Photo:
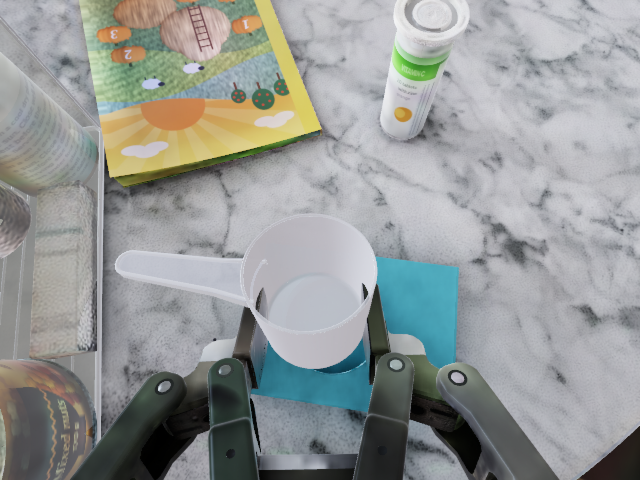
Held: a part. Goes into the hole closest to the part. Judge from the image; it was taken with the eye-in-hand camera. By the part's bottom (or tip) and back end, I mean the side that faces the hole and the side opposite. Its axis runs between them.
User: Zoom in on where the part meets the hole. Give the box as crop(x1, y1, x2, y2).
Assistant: crop(190, 180, 470, 460)
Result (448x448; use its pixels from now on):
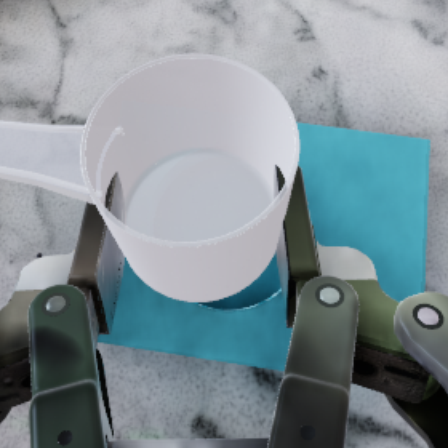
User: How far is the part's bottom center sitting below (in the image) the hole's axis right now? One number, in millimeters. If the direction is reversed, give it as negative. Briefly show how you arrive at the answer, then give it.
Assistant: Bottom at (200, 221), hole at (228, 224)
Gap along the axis ≈ 16.0 mm
Pushed straight in, it lands at (202, 227)
Its miss has a component of 3.3 px toward the bottom of the picture
Scale that way ≈ 3.38 px/mm
Offset = 3.3 / 3.38 = 1.0 mm
=> 1.0
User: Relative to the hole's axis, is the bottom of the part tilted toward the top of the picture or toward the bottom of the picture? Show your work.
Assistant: Bottom at (200, 221)
30 mm back along its center line: (193, 176)
If it were straight, that would be at (195, 206)
The difference has a component of 30.7 px toward the top of the picture
At about 4.28 px/mm, that's 30.7 / 4.28 = 7.2 mm
Its back end leans asin(7.2 / 30) = 14° that way, so its bottom points toward the bottom of the picture
=> down
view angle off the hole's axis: 6 degrees
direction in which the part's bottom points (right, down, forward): [0.04, 0.53, 0.85]
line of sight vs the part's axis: 21 degrees
